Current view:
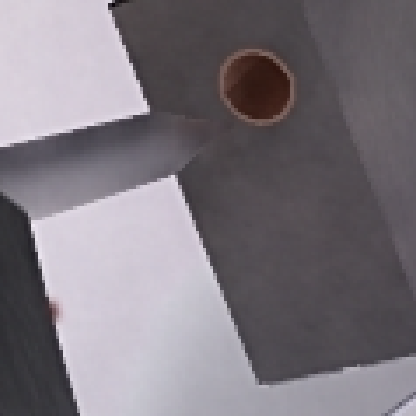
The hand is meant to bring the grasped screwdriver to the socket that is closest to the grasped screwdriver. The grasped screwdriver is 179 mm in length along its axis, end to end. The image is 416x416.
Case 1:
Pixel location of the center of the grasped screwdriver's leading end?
[202, 132]
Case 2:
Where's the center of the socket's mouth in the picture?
[256, 87]
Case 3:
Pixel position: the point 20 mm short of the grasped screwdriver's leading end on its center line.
[126, 154]
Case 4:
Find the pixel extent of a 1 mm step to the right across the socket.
12.0
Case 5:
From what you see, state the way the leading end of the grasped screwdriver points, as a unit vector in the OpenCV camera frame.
[0.39, 0.01, 0.92]
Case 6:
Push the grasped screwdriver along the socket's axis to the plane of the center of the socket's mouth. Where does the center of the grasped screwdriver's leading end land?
[228, 106]
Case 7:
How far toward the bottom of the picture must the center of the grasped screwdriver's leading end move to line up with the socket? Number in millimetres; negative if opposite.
-2.1
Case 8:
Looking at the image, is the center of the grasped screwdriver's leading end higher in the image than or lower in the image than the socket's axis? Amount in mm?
lower, 2.1 mm
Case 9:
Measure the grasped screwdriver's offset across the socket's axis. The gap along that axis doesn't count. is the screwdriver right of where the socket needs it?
no
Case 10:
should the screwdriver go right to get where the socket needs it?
yes
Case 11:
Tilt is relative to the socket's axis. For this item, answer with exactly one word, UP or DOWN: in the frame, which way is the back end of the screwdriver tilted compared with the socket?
UP
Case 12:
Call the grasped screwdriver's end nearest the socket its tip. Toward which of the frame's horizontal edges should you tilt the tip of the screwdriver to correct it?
Toward the top edge
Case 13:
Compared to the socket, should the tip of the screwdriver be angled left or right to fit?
Right.
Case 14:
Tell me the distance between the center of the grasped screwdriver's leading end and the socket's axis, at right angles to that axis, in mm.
3.2 mm
